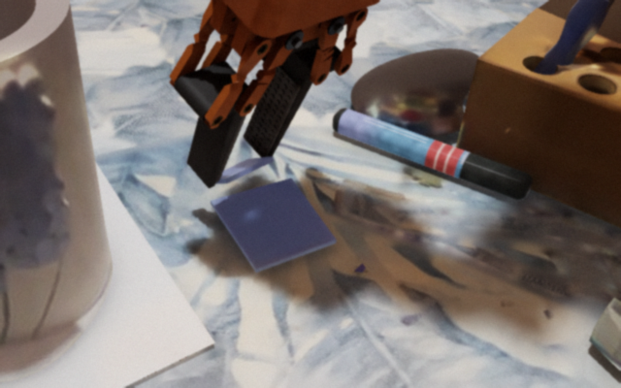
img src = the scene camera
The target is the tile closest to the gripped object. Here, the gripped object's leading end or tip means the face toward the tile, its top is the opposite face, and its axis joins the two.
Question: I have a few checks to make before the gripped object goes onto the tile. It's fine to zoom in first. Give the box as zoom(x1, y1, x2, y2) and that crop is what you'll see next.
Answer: zoom(60, 30, 390, 360)
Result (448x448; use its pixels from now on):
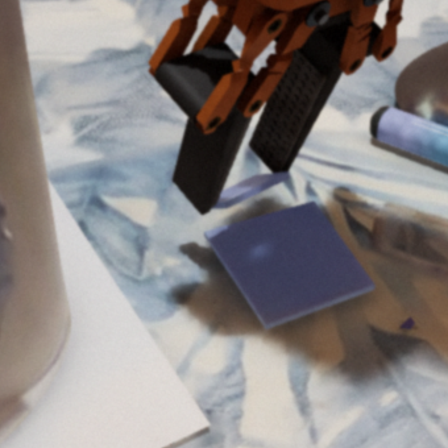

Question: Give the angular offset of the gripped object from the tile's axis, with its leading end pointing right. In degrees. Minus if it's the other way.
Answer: 17

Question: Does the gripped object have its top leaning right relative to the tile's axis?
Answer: No

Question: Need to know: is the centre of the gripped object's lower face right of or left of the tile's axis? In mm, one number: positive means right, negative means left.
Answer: -19.6

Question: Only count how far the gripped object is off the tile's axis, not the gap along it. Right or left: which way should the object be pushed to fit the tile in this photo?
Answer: It should be pushed to the right.

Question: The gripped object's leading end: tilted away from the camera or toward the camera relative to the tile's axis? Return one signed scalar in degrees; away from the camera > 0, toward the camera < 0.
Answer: -26

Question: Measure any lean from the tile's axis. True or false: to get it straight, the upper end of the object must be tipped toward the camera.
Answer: True

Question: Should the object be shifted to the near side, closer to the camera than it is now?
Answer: Yes

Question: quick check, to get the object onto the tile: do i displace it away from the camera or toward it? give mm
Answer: toward the camera, 13.3 mm

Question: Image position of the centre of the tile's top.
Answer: (290, 256)

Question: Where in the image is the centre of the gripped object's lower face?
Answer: (245, 193)

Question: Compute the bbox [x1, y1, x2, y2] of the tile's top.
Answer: [203, 198, 380, 325]

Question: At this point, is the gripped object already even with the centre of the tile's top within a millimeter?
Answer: No

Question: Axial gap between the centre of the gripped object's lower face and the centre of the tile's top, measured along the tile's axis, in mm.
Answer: 25.1 mm

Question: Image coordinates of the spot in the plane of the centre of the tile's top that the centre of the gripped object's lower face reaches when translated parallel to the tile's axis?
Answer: (246, 236)
